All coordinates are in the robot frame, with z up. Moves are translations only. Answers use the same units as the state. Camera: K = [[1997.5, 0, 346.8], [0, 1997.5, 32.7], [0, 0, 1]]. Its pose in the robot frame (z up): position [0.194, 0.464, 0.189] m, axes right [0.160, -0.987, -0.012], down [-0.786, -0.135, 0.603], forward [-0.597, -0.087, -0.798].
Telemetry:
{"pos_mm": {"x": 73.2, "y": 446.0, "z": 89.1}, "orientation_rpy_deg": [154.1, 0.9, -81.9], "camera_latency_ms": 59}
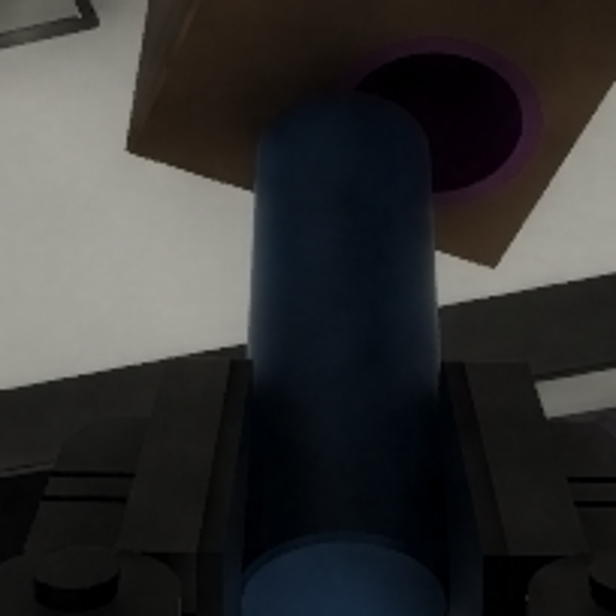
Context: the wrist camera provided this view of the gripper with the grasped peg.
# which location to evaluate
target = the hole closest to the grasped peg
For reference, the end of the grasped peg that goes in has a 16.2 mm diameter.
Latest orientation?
[154.1, 0.9, -81.9]
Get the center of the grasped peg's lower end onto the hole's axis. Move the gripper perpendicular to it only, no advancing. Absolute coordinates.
{"x": 76.3, "y": 438.2, "z": 89.1}
